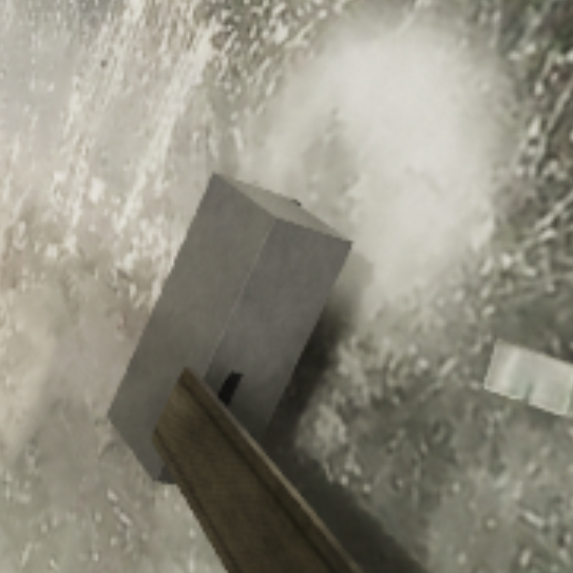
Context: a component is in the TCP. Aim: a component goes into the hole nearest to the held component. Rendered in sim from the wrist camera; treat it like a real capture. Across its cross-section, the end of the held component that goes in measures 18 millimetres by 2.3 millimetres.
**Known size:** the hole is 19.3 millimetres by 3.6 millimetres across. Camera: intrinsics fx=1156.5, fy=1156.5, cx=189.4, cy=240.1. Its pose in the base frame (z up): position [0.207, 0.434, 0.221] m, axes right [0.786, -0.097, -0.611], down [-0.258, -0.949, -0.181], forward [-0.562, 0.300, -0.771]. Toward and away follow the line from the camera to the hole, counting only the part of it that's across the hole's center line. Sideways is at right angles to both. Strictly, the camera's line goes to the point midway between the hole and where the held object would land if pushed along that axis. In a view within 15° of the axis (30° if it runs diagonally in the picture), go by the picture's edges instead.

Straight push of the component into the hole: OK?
No. Tilt the component's tail end 3 deg right, pivoting on its leading end. Move the component 6.0 mm right and 11.7 mm to the far side. Then push it straight in.
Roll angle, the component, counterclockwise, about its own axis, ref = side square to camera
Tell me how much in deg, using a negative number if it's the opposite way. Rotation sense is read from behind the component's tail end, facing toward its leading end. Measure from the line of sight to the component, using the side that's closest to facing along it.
35
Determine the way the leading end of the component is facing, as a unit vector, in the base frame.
[-0.66, 0.66, -0.36]
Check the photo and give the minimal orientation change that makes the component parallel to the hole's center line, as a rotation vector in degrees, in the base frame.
[1, 2, 2]
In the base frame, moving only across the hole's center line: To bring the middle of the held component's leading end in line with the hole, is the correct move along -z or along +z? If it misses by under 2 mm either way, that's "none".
-z
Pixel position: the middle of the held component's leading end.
[171, 404]
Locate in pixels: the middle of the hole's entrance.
[217, 412]
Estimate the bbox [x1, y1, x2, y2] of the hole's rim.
[195, 371, 241, 454]
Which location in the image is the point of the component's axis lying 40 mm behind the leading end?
[253, 523]
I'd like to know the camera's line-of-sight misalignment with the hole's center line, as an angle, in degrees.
40 deg
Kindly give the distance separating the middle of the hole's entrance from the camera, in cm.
24.3 cm
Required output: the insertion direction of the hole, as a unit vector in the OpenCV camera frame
[-0.41, -0.36, 0.83]
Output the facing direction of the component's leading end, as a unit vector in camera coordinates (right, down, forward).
[-0.36, -0.39, 0.85]
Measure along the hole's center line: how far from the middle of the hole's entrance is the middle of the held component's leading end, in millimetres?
2.4 mm
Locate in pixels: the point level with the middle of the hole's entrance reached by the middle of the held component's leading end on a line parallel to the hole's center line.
[166, 398]
